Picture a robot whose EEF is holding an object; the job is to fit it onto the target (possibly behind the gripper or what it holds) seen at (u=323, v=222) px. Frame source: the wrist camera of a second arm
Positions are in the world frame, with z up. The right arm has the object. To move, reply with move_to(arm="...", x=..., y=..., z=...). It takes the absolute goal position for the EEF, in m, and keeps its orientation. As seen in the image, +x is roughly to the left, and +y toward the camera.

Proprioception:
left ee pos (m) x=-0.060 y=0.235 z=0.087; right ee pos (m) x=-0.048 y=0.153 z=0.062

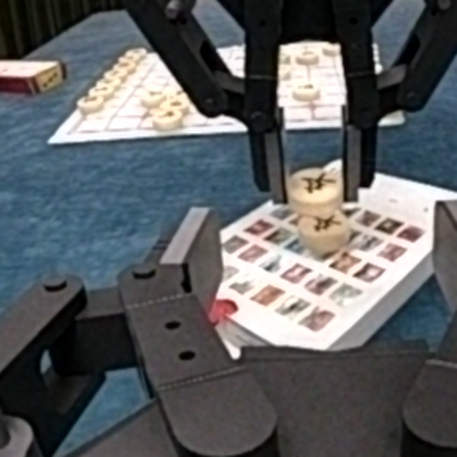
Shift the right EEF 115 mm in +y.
move_to(arm="right", x=-0.048, y=0.268, z=0.062)
